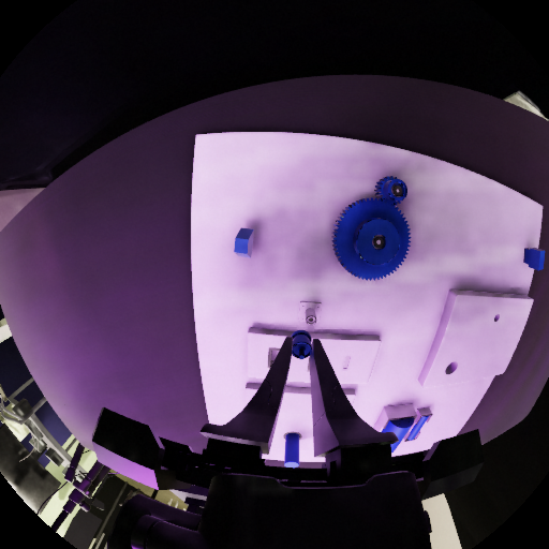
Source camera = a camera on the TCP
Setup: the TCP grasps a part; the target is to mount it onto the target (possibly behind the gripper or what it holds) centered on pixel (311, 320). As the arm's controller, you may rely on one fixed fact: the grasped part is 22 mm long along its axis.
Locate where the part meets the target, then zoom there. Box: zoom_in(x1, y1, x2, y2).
zoom_in(230, 270, 340, 380)
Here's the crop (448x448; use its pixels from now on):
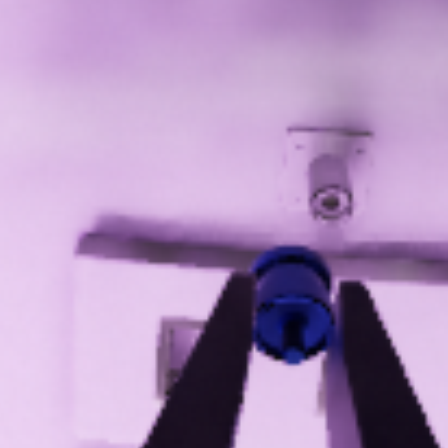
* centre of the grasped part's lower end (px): (289, 279)
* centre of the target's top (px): (331, 207)
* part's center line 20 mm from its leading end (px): (293, 348)
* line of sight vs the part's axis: 32 deg
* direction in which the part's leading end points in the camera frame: [0.07, -0.28, 0.96]
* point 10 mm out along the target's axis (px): (335, 233)
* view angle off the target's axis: 27 deg
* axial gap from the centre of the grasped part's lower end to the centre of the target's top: 19.3 mm
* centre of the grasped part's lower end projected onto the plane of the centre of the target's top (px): (287, 225)
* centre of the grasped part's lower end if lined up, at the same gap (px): (338, 259)
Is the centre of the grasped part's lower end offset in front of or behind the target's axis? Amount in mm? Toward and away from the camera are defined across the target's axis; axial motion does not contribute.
behind, 3.0 mm
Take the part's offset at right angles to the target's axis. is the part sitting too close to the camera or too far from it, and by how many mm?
too far from the camera, 3.0 mm
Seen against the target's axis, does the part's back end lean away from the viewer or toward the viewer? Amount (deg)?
away, 1 deg
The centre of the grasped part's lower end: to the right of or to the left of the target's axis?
left
